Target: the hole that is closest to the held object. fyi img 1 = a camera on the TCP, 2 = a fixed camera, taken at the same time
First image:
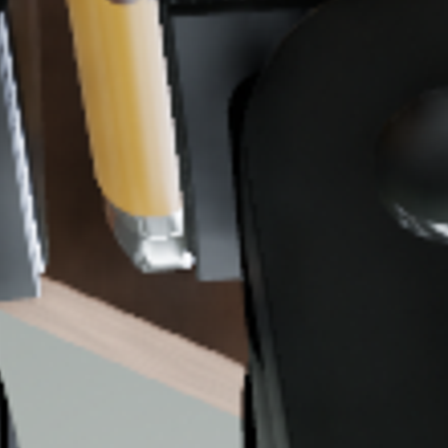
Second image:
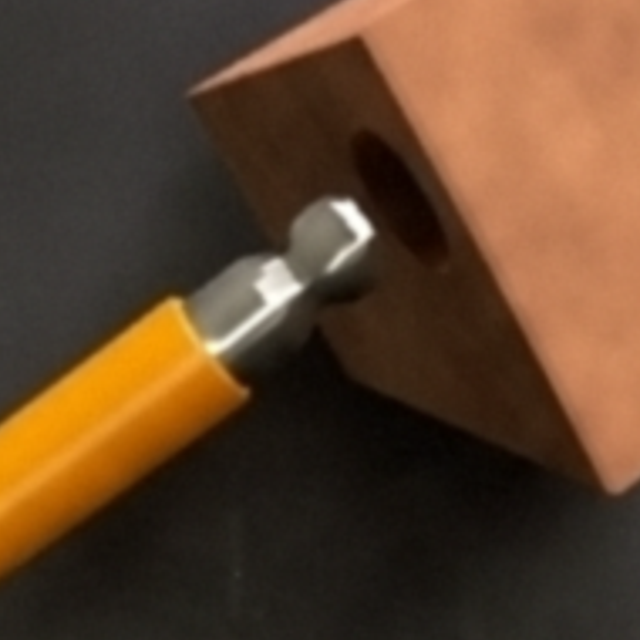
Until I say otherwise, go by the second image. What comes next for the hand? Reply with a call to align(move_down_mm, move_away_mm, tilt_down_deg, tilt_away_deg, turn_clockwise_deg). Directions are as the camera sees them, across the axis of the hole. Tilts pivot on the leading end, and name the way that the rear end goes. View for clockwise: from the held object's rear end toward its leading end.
align(-0.4, 3.6, -5, -14, 0)

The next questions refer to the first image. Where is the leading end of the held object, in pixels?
(162, 237)

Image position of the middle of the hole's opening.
(180, 195)

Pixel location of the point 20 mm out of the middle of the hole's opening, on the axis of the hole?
(177, 142)

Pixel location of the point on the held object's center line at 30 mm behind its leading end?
(140, 31)

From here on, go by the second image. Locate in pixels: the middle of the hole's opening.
(398, 200)

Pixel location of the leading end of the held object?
(370, 225)

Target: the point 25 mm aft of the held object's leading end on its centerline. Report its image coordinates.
(36, 474)

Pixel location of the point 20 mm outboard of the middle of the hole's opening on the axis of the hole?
(121, 374)

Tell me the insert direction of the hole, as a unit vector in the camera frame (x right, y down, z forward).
[0.85, -0.51, 0.15]

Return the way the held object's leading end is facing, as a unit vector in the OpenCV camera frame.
[0.79, -0.61, -0.09]

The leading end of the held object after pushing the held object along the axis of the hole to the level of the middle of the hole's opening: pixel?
(416, 195)

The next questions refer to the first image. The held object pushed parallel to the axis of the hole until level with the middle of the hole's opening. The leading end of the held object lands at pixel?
(163, 245)
